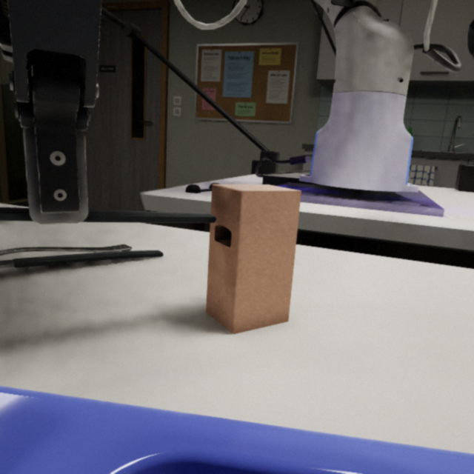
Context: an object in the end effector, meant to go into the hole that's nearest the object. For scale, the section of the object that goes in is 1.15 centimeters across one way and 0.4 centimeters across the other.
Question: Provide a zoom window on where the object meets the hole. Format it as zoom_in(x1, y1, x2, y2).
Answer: zoom_in(150, 140, 270, 260)
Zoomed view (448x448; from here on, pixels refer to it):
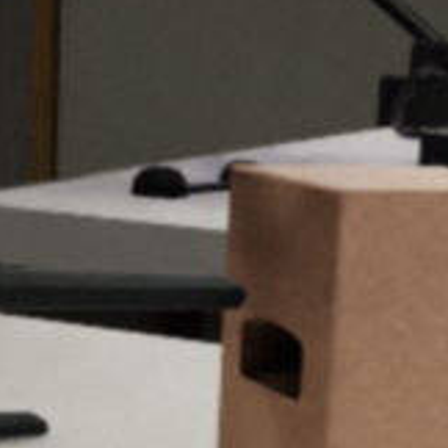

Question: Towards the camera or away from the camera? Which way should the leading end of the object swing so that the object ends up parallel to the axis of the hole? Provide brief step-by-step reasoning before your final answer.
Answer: Leading end at (235, 290)
20 mm back along its center line: (100, 287)
If it were straight, that would be at (104, 296)
The difference has a component of 3.6 px away from the camera
At about 3.06 px/mm, that's 3.6 / 3.06 = 1.2 mm
Its back end leans asin(1.2 / 20) = 3° that way, so its leading end points towards the camera
=> away

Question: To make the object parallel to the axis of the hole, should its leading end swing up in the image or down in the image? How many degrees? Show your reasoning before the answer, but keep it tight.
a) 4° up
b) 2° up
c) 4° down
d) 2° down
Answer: Leading end at (235, 290)
20 mm back along its center line: (100, 287)
If it were straight, that would be at (104, 296)
The difference has a component of 9.5 px up in the image
At about 7.48 px/mm, that's 9.5 / 7.48 = 1.3 mm
Its back end leans asin(1.3 / 20) = 4° that way, so its leading end points down in the image
=> a

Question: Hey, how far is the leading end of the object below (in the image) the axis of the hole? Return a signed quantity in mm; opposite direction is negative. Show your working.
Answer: Leading end at (235, 290), hole at (270, 355)
Gap along the axis ≈ 4.3 mm
Pushed straight in, it lands at (261, 289)
Its miss has a component of 66.7 px up in the image
Scale that way ≈ 7.04 px/mm
Offset = 66.7 / 7.04 = 9.5 mm
=> -9.5

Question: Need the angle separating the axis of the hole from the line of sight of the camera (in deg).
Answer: 60°

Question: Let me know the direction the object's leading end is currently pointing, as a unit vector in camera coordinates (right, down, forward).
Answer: [0.88, 0.00, 0.48]
